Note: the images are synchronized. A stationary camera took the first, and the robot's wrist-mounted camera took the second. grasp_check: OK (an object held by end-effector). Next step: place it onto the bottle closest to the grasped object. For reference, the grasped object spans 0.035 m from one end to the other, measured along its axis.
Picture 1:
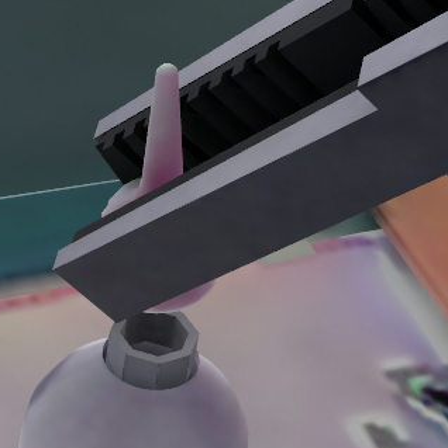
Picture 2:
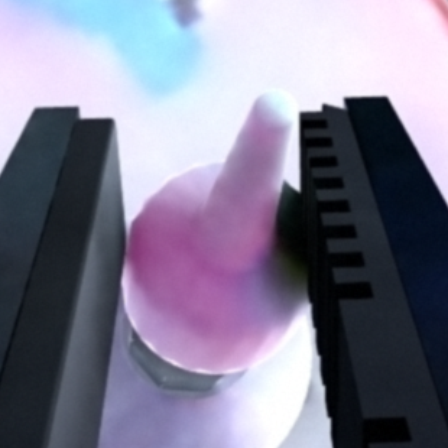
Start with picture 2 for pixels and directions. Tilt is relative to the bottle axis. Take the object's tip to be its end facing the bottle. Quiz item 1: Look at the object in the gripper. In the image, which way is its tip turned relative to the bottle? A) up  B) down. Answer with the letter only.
B
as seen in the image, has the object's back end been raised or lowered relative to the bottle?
it's been raised.
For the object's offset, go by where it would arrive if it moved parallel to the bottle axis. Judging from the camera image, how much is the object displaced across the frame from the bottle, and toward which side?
0.7 mm toward the right
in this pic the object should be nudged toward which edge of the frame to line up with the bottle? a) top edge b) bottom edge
b
